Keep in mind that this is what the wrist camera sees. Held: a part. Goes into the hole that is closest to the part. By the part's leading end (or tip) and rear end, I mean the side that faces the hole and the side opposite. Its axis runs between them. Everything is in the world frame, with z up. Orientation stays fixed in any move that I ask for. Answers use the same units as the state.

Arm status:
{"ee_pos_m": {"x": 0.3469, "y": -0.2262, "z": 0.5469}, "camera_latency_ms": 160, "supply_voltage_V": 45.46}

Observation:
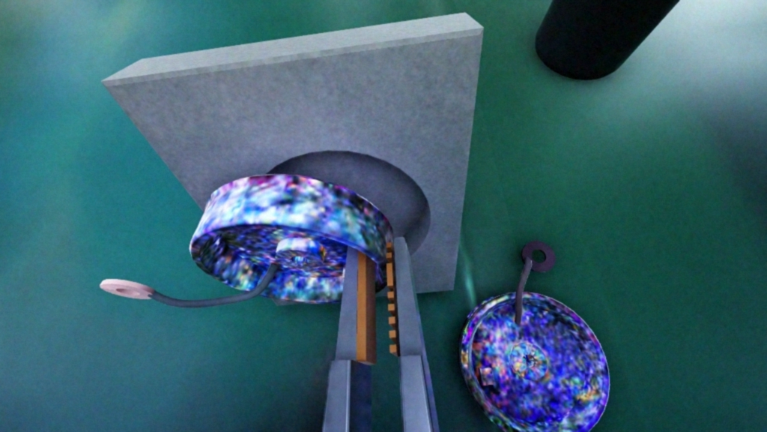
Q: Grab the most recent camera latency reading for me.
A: 160 ms
